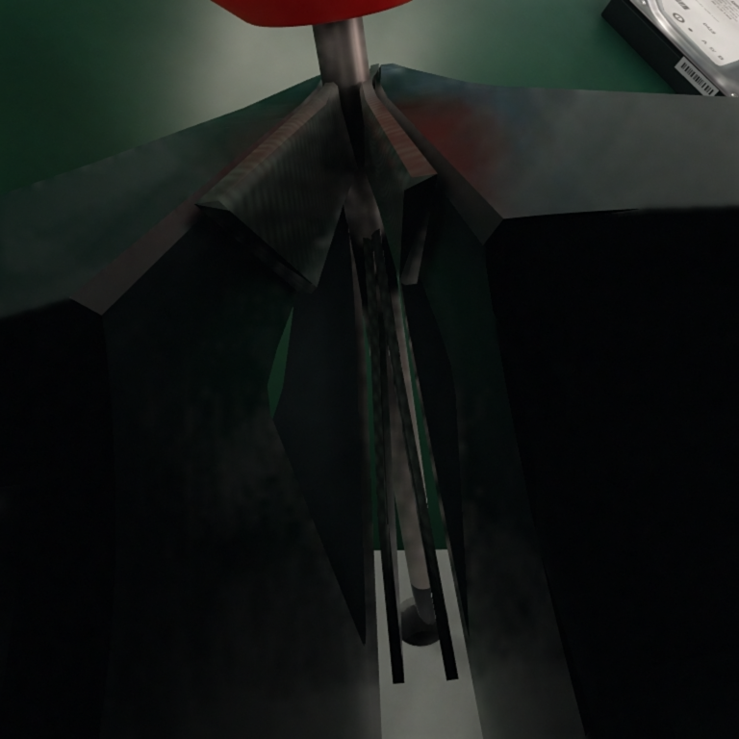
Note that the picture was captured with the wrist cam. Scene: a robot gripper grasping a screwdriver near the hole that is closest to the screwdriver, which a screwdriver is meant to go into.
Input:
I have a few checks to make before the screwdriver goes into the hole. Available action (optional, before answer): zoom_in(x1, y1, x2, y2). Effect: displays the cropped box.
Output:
zoom_in(310, 510, 520, 720)
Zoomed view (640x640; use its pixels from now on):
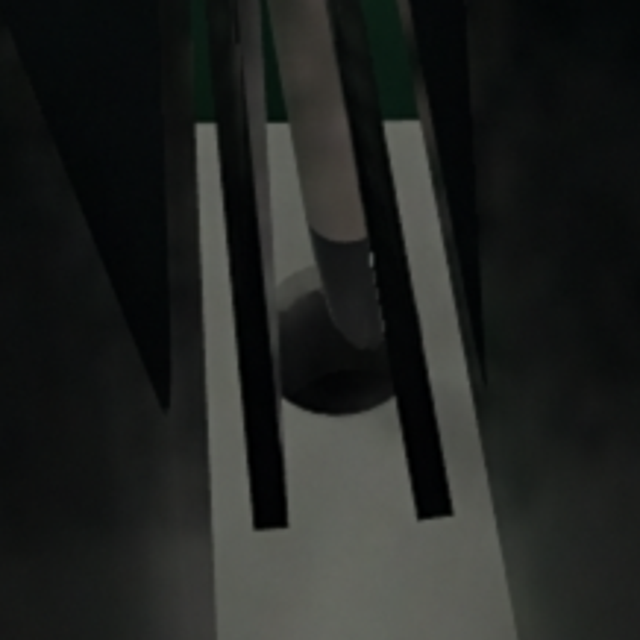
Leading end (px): (367, 342)
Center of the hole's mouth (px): (337, 335)
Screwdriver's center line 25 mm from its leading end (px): (327, 79)
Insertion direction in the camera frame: [0.13, 0.78, 0.61]
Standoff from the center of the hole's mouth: 4.4 mm
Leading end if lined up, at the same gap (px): (332, 296)
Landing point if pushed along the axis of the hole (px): (372, 381)

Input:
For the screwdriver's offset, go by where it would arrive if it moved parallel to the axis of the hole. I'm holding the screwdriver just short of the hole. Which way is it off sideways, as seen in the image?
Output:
Right.

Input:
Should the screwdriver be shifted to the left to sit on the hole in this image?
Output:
Yes

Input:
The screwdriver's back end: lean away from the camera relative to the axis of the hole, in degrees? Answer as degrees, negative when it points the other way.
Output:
1

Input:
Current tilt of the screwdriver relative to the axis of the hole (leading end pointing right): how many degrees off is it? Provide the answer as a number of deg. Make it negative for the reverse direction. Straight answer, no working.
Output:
1

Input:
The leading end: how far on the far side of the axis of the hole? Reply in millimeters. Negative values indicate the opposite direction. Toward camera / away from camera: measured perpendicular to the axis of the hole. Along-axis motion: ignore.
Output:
-3.4

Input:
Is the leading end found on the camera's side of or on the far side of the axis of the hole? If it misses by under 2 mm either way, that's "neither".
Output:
Camera's side

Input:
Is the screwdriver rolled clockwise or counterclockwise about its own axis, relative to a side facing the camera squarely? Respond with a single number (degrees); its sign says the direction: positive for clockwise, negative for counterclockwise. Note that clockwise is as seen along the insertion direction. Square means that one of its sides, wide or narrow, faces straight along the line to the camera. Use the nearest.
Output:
8
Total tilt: 1 degree
